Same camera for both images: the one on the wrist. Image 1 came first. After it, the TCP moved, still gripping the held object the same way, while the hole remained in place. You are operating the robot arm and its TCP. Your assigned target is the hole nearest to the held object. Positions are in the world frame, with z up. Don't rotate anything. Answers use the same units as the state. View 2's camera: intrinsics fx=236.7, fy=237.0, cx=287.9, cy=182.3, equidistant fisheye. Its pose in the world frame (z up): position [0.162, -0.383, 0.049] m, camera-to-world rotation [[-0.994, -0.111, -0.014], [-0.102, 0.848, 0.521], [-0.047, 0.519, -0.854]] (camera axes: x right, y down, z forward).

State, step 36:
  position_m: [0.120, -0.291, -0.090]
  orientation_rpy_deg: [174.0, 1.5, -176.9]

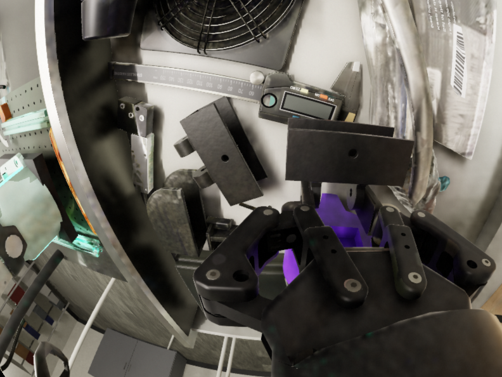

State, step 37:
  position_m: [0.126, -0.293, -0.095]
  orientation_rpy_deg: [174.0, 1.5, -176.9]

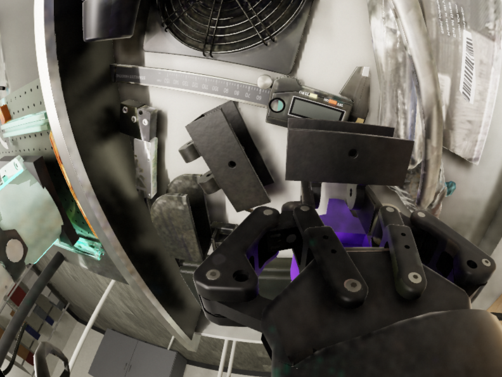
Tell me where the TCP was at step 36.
[0.120, -0.291, -0.090]
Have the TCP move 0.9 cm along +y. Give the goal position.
[0.126, -0.284, -0.095]
